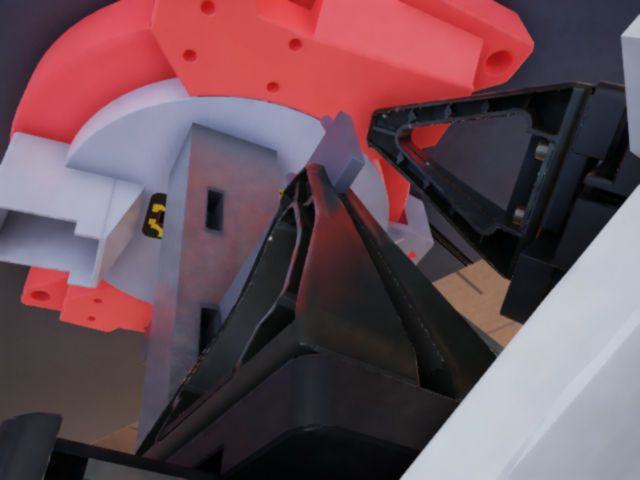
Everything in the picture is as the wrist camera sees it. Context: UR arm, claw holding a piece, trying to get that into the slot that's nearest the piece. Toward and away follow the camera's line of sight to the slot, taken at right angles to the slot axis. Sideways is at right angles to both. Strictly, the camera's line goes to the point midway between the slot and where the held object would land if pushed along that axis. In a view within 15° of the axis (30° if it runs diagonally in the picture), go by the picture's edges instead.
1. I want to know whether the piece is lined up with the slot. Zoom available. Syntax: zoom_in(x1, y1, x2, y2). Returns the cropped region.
zoom_in(160, 240, 290, 370)
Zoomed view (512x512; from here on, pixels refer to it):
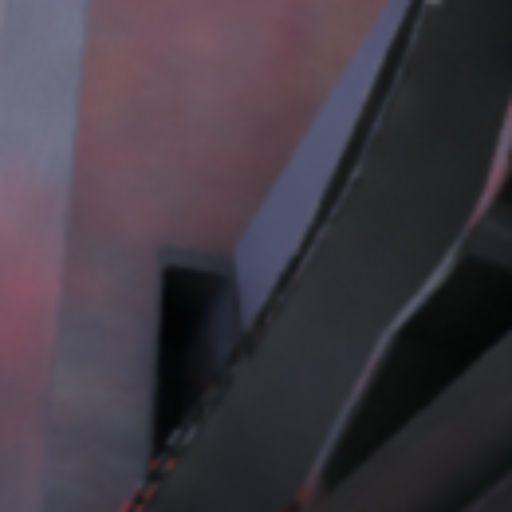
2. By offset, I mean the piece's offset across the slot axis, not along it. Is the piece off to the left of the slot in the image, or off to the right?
It's off to the right.
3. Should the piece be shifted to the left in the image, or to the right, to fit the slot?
It should be shifted to the left.
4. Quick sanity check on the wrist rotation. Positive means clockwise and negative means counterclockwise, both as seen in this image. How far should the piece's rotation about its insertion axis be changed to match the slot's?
-3.6°
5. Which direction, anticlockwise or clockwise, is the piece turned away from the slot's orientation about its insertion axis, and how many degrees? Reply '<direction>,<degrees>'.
clockwise,3.6
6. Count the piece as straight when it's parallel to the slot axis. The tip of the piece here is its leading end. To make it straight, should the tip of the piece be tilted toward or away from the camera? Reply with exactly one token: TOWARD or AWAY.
AWAY
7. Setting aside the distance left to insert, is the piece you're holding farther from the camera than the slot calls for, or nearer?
Farther
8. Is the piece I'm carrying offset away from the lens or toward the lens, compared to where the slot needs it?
It's offset away from the lens.
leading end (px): (262, 322)
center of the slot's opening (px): (193, 372)
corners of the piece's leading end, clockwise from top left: (230, 249), (278, 267), (295, 399), (244, 382)
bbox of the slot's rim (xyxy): [150, 263, 233, 489]
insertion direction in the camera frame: [-0.47, 0.59, 0.66]
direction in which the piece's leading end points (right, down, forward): [-0.53, 0.78, 0.33]
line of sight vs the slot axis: 34.7°
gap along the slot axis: 5 mm
